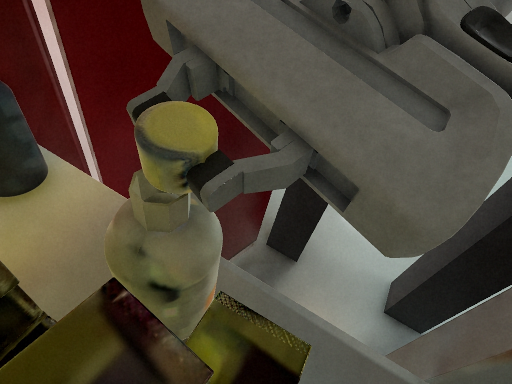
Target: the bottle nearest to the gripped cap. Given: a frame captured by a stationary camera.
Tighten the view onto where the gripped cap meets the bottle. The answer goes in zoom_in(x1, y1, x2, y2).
zoom_in(90, 70, 270, 250)
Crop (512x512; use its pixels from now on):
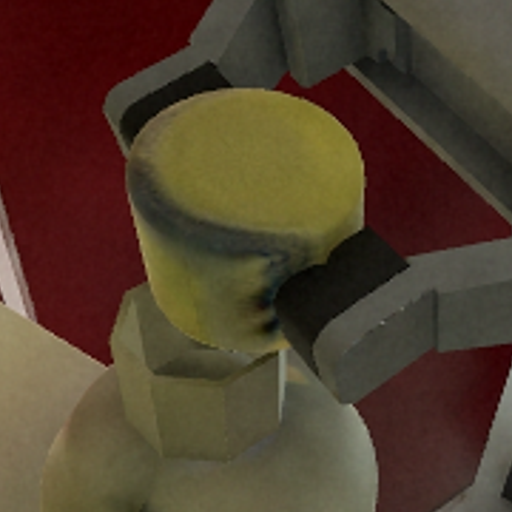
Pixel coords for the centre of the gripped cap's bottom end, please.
(257, 271)
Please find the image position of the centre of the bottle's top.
(201, 322)
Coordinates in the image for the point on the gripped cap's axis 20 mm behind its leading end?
(249, 186)
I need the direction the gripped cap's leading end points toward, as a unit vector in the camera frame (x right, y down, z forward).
[-0.15, 0.55, 0.82]
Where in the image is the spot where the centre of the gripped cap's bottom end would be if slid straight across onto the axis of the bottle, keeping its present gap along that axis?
(199, 297)
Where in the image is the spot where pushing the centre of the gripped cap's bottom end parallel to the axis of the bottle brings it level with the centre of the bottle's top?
(258, 296)
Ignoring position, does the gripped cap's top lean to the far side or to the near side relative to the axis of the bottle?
near side
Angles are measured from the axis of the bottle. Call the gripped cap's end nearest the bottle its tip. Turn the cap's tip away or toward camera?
toward
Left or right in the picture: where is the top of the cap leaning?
Left
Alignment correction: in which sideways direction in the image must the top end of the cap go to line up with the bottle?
Right
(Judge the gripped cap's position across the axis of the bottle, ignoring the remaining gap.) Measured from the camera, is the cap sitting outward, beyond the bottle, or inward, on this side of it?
Outward
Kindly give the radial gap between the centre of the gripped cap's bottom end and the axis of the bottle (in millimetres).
10.8 mm
